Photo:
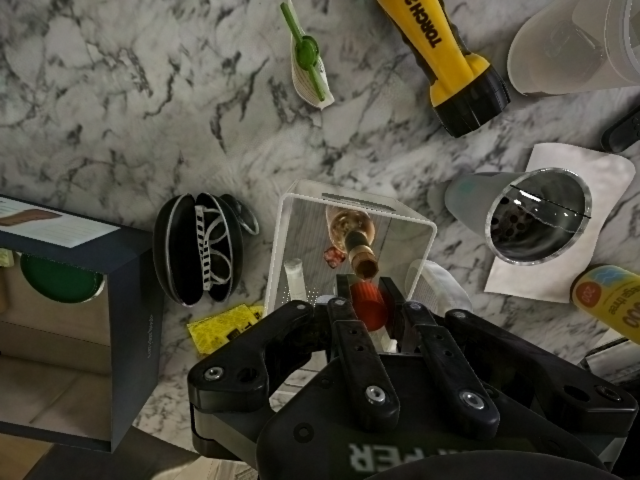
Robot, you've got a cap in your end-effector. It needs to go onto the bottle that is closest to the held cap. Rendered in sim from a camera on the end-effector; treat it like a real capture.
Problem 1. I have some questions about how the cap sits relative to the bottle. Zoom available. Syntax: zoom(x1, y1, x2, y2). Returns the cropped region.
zoom(320, 240, 420, 340)
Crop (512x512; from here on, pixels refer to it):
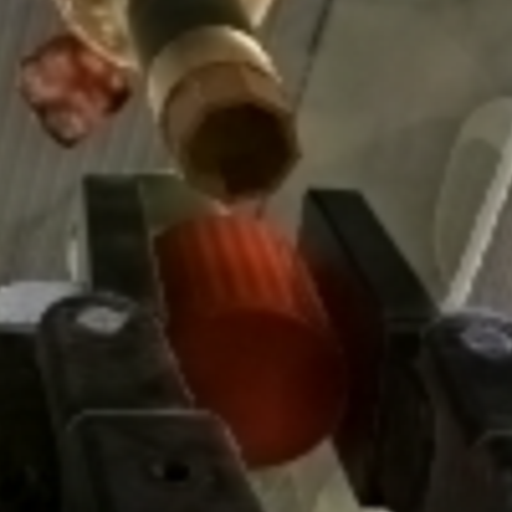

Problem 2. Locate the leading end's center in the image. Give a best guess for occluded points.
[217, 292]

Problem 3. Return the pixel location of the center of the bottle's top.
[238, 150]

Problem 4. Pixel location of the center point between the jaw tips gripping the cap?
[211, 254]

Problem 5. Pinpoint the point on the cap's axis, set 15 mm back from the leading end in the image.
[238, 369]

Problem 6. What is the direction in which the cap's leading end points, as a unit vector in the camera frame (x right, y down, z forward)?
[0.00, -0.37, 0.93]

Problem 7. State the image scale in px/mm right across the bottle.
6.8

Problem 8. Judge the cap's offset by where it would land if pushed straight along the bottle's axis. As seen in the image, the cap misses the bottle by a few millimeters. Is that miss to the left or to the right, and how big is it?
To the left, 8.9 mm

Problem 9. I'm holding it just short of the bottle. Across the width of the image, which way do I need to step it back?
To the right.

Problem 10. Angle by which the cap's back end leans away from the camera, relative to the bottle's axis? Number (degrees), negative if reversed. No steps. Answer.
0.6
